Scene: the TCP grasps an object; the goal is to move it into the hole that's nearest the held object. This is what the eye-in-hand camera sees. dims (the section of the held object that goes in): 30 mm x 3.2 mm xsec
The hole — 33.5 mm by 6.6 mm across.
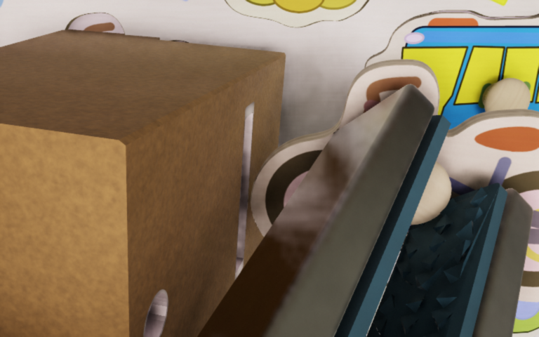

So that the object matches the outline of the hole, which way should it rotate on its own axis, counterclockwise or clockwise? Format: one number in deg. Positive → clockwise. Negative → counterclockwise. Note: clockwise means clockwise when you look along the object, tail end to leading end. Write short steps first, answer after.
Across its leading end, its midline runs from [250, 220] to [253, 166]
Matched to the hole, that would run from [249, 222] to [255, 164]
So it's rolled about 9° counterclockwise
So: 9

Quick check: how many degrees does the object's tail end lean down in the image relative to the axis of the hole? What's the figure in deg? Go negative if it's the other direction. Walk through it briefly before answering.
Leading end at [252, 194]
50 mm back along its center line: [504, 236]
If it were straight, that would be at [506, 233]
The difference has a component of 4.0 px down in the image
At about 5.23 px/mm, that's 4.0 / 5.23 = 0.8 mm
Its tail end leans asin(0.8 / 50) = 1° that way, so its leading end points up in the image
So: 1
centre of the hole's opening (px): [244, 194]
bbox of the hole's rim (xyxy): [235, 111, 253, 273]
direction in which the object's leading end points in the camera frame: [-0.98, -0.16, 0.16]
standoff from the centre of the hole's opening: 1.3 mm
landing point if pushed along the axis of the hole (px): [246, 193]
